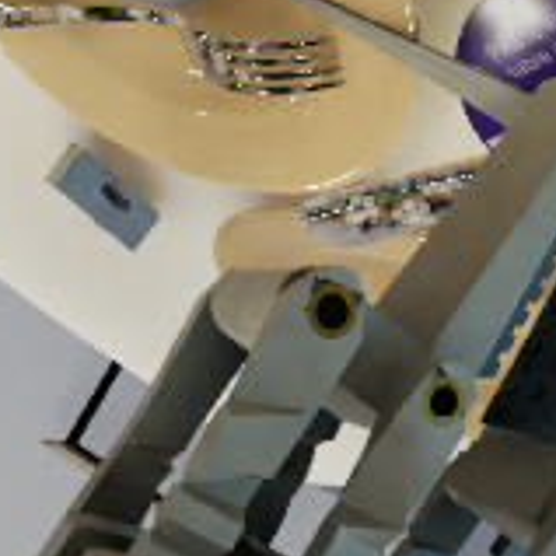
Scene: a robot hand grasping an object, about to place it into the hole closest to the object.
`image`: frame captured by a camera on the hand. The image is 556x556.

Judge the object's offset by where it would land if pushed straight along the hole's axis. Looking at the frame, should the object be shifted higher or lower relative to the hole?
Lower
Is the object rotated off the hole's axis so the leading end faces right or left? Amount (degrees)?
5.7° left
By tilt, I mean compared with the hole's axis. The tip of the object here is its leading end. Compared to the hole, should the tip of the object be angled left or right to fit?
Right.
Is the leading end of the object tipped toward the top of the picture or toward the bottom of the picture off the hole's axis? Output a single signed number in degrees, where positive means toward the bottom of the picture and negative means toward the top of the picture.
15.9
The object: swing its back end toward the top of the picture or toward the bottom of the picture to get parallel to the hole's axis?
Down
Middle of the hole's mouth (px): (116, 198)
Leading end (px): (315, 230)
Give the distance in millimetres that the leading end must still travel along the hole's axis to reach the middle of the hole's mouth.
Can't tell exactly from nearly end-on: about 210 to 255 mm. A side view would help.
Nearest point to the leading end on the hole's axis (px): (317, 272)
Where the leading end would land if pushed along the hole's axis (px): (114, 176)
